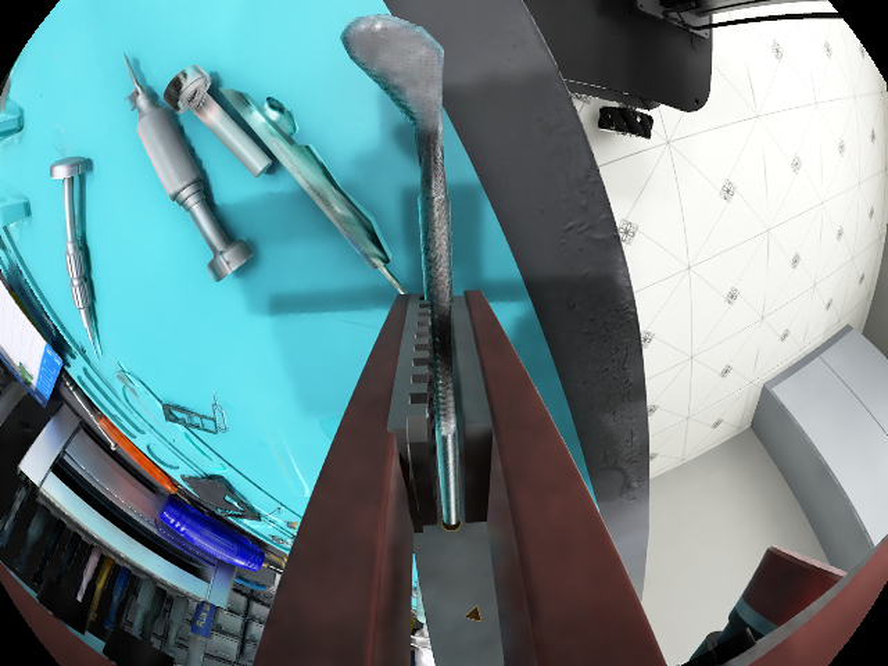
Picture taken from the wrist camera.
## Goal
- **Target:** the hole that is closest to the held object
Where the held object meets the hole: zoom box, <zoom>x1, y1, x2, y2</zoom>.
<zoom>370, 440, 510, 580</zoom>
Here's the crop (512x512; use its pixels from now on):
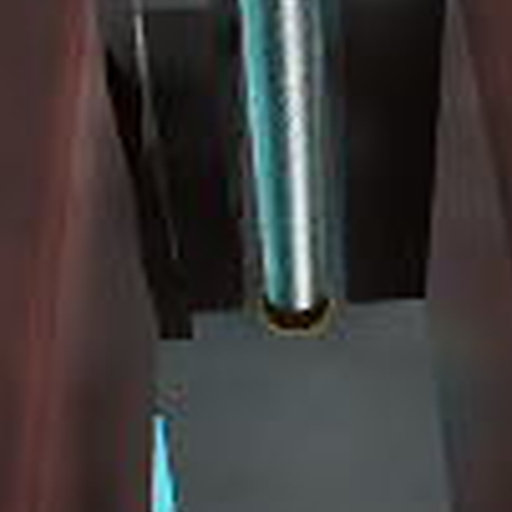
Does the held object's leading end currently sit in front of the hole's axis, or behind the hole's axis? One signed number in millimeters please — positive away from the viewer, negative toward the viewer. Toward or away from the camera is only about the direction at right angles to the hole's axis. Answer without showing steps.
0.8
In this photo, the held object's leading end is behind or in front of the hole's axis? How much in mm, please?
0.8 mm behind
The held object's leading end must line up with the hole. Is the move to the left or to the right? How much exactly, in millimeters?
0.0 mm
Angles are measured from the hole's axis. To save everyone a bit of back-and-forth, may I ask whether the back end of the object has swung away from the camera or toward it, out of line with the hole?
Away
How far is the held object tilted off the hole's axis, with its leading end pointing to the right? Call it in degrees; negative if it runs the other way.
1
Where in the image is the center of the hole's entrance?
[295, 304]
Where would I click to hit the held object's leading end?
[295, 291]
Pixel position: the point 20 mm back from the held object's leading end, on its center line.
[288, 172]
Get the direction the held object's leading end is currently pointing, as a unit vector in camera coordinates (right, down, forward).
[0.04, 0.87, 0.49]
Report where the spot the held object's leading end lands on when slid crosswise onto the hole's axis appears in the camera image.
[295, 298]
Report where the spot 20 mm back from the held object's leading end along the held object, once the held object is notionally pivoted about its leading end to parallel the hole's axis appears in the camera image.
[294, 186]
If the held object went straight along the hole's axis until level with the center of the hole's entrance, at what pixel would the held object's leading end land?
[295, 296]
